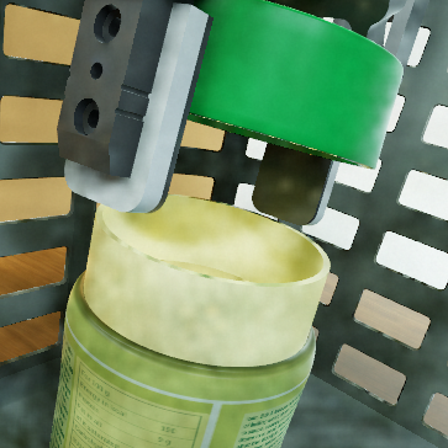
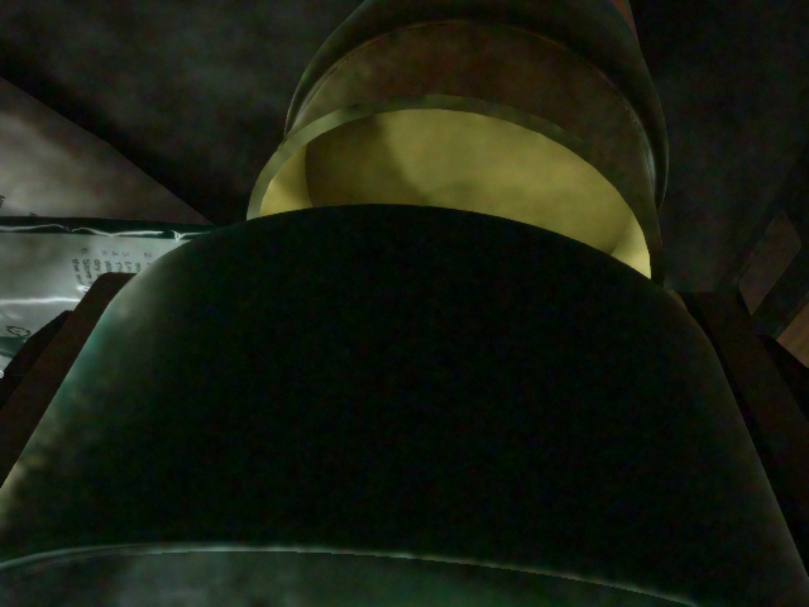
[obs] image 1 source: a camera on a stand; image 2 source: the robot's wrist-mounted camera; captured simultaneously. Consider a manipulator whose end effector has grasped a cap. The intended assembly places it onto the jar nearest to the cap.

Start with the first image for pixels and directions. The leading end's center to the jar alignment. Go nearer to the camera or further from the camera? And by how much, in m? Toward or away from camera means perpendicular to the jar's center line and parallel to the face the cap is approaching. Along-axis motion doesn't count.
0.0000 m
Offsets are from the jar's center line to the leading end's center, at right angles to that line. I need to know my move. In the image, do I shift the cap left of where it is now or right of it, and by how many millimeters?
Right of it, 0.7 mm
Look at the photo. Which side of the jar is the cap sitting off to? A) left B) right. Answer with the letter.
A
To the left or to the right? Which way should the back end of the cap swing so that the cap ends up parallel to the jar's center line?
left
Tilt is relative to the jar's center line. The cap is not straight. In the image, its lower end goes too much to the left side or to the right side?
left
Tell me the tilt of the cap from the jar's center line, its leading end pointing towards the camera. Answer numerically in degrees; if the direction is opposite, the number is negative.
9.0
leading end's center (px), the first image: (236, 131)
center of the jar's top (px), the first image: (214, 232)
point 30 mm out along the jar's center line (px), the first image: (242, 118)
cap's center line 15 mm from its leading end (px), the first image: (253, 70)
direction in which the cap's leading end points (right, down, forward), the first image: [-0.27, 0.95, 0.17]
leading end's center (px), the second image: (400, 448)
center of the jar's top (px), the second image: (440, 290)
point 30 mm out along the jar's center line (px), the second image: (397, 478)
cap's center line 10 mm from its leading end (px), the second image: (394, 535)
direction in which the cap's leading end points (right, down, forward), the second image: [0.06, -0.71, 0.70]
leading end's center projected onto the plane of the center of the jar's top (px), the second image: (438, 287)
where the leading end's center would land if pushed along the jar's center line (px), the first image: (211, 231)
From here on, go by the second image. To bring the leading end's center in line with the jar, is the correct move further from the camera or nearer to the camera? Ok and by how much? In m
0.0006 m further
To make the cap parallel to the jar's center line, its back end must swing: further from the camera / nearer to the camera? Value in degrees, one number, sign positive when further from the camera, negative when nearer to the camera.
4.1
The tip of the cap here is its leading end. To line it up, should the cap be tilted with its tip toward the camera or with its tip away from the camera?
Tilt it 4.1° with its tip toward the camera.
